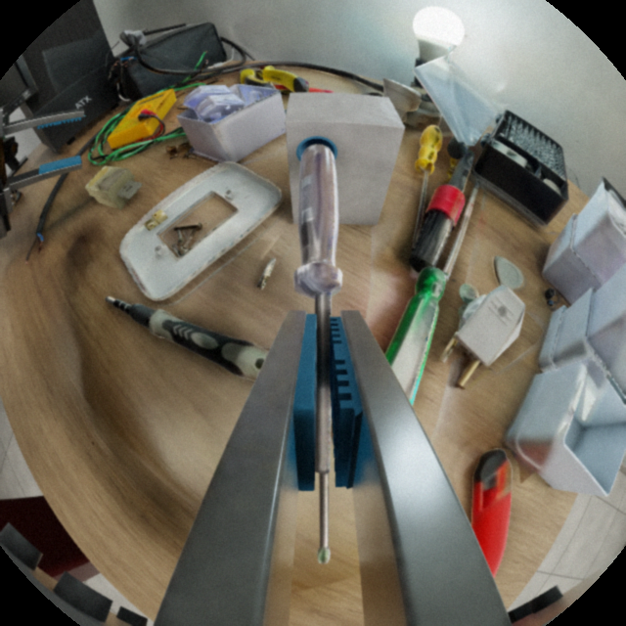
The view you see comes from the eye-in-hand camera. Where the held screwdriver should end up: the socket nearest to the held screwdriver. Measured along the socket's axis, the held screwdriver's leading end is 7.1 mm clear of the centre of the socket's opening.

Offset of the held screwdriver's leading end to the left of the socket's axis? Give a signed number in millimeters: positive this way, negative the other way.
0
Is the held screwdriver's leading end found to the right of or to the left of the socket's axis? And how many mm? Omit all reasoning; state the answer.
0 mm
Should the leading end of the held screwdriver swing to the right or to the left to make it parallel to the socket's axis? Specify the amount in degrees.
0°
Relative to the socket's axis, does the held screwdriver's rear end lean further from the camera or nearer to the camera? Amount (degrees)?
0°
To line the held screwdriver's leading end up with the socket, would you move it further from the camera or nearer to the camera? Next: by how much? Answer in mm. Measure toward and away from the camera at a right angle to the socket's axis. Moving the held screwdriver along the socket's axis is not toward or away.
further, 4 mm
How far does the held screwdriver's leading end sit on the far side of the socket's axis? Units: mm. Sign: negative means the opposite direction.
-4
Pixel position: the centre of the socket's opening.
(316, 152)
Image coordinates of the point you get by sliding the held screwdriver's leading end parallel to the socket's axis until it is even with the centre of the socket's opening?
(317, 146)
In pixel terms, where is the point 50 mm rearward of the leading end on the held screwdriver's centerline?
(318, 224)
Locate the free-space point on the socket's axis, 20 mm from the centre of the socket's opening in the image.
(317, 174)
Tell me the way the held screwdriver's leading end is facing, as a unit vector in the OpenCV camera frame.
[0.00, -0.93, 0.36]
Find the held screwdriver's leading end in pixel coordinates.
(317, 153)
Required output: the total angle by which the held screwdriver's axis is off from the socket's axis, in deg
0°
